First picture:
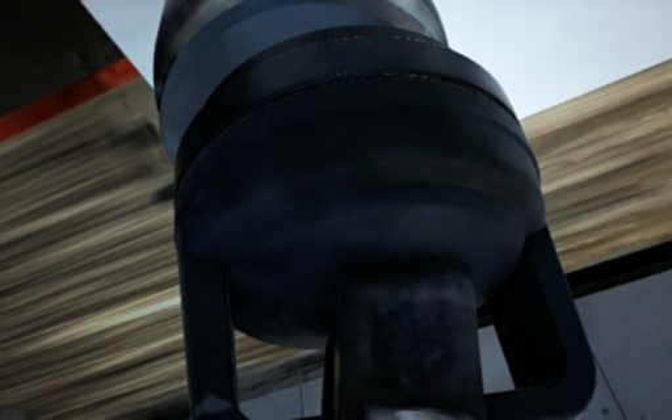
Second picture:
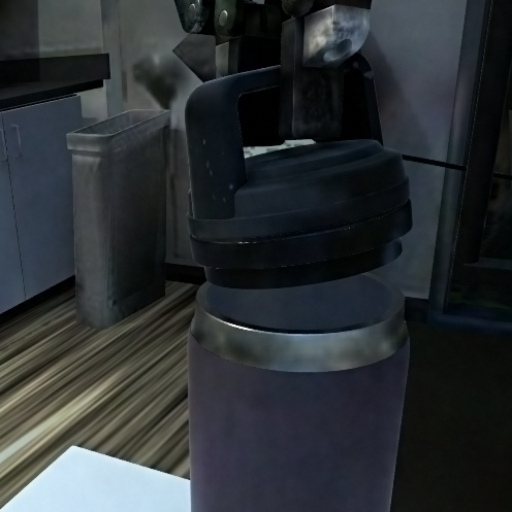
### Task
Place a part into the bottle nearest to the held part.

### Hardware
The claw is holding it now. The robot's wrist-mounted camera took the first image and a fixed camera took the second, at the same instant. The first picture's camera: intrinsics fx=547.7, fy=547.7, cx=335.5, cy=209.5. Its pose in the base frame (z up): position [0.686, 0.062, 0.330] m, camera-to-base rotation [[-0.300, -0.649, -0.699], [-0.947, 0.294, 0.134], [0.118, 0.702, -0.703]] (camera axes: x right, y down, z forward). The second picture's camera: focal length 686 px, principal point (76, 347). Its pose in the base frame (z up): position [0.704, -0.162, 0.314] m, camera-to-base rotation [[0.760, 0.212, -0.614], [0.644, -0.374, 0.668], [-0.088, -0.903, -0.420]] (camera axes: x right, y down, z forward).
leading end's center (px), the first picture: (342, 148)
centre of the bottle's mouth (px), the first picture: (311, 130)
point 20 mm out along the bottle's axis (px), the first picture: (318, 180)
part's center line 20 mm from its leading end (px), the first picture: (357, 217)
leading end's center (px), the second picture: (299, 261)
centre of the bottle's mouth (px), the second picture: (296, 293)
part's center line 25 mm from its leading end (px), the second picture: (291, 194)
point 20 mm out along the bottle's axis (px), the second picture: (298, 244)
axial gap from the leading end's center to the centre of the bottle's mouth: 16.3 mm
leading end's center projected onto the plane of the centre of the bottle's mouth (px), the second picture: (297, 302)
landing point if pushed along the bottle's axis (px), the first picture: (334, 109)
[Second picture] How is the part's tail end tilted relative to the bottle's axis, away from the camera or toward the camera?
away
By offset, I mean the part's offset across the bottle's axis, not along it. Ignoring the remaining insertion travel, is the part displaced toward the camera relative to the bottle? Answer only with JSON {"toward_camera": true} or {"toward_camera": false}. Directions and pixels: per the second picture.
{"toward_camera": true}
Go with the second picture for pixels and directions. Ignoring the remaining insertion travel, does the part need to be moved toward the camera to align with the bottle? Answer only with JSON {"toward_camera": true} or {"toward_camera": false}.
{"toward_camera": false}
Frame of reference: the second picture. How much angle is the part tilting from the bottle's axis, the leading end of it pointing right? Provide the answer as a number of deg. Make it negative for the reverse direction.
8.9
